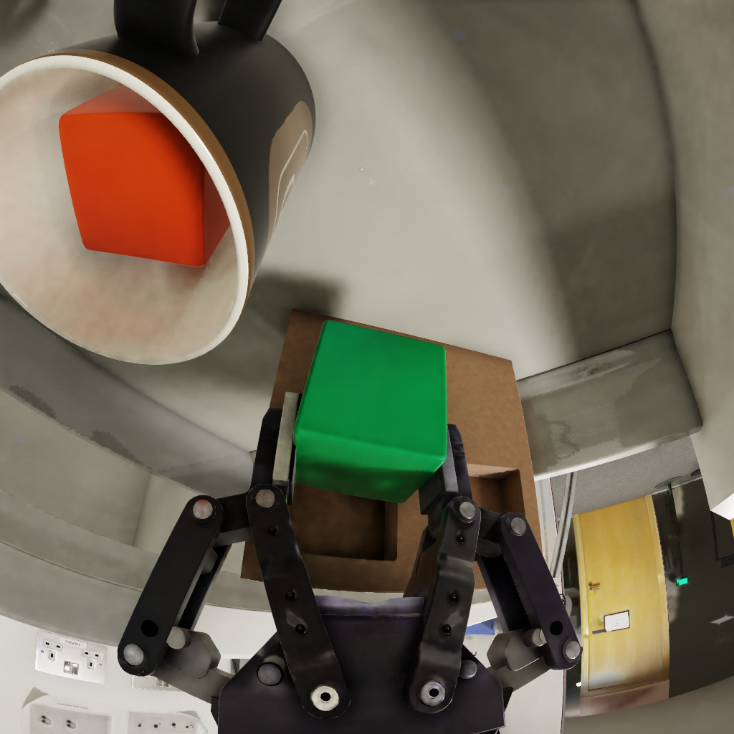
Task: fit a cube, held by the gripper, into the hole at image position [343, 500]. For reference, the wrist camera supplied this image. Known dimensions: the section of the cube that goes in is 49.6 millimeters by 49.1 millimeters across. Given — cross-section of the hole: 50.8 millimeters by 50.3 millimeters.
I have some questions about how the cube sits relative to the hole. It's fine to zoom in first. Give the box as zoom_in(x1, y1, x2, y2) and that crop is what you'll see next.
zoom_in(190, 340, 510, 660)
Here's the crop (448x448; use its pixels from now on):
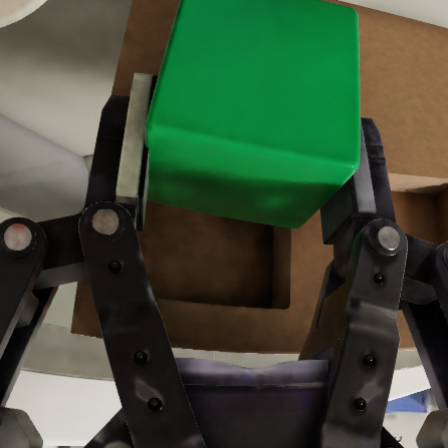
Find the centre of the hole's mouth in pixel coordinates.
(214, 224)
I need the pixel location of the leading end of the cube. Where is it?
(233, 146)
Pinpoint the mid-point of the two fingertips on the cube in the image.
(241, 97)
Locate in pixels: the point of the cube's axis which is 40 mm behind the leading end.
(258, 80)
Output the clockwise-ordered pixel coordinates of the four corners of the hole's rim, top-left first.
(145, 137), (292, 160), (289, 309), (123, 293)
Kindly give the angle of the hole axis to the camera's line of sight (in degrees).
19°
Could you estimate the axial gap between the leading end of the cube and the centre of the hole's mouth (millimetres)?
4.2 mm
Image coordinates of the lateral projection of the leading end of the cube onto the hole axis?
(218, 220)
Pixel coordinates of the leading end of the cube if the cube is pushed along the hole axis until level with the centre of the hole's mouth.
(230, 151)
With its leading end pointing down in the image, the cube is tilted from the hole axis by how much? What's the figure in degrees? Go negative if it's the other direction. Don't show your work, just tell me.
2
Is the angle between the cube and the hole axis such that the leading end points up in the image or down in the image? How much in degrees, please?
down, 2°
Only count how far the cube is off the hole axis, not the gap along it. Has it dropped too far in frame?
No
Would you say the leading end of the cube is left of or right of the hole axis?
right
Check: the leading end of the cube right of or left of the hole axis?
right
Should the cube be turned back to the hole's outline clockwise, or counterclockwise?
counterclockwise
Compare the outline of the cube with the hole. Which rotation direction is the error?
Clockwise
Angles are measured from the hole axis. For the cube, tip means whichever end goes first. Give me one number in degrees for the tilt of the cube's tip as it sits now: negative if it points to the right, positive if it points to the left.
-6°
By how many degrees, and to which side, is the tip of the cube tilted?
6° to the right
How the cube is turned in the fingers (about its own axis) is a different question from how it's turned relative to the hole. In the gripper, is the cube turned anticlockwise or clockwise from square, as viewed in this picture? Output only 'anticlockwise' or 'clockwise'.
clockwise
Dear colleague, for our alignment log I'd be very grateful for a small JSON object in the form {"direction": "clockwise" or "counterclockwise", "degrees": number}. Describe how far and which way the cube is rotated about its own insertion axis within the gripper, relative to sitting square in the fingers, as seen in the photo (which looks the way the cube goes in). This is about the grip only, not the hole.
{"direction": "clockwise", "degrees": 7}
